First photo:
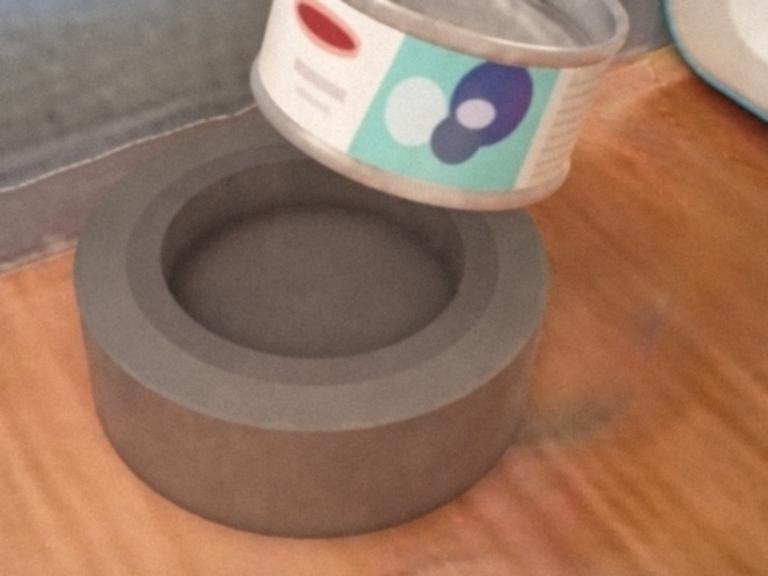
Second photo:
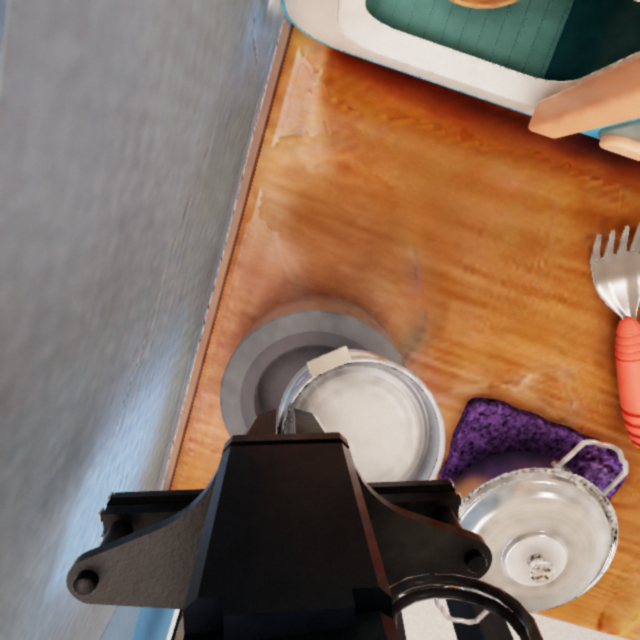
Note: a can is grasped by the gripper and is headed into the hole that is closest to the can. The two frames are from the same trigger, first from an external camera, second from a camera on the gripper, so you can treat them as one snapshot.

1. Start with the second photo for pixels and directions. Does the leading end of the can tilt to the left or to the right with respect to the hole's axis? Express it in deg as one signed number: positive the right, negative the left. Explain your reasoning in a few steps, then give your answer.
Leading end at [349, 421]
30 mm back along its center line: [361, 440]
If it were straight, that would be at [353, 458]
The difference has a component of 8.1 px to the right
At about 2.56 px/mm, that's 8.1 / 2.56 = 3.2 mm
Its rear end leans asin(3.2 / 30) = 6° that way, so its leading end points to the left
Final answer: -6

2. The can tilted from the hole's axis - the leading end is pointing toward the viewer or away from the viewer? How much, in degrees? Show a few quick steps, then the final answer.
Leading end at [349, 421]
30 mm back along its center line: [361, 440]
If it were straight, that would be at [353, 458]
The difference has a component of 16.4 px toward the viewer
At about 2.27 px/mm, that's 16.4 / 2.27 = 7.2 mm
Its rear end leans asin(7.2 / 30) = 14° that way, so its leading end points away from the viewer
Final answer: Away, 14°

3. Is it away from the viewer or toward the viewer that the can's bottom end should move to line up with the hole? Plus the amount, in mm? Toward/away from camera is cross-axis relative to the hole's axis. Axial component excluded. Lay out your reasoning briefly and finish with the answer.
The second photo: leading end at [349, 421], hole at [315, 403]
The first photo: leading end at [410, 119], hole at [314, 249]
Let g be the gap along the axis, d the offset away from the second photo's camera, and s the offset to the right in the second photo
s ≈ 16.7 mm
In the second photo it looks 6.9 mm out along the axis: 0.44 g + 0.89 d - 0.07 s = 6.9
In the first photo it looks 26.4 mm out along the axis: 0.76 g - 0.5 d - 0.42 s = 26.4
Solving: g = 37.7 mm, d = -9.6 mm
Final answer: Away, 9.6 mm
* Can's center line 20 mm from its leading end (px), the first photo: [441, 28]
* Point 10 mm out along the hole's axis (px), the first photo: [314, 214]
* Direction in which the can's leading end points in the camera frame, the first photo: [-0.28, 0.79, 0.55]
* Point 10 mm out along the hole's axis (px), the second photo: [315, 412]
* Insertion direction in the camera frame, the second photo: [0.02, -0.27, 0.96]
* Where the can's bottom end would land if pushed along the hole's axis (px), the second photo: [346, 387]
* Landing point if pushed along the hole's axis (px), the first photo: [399, 260]
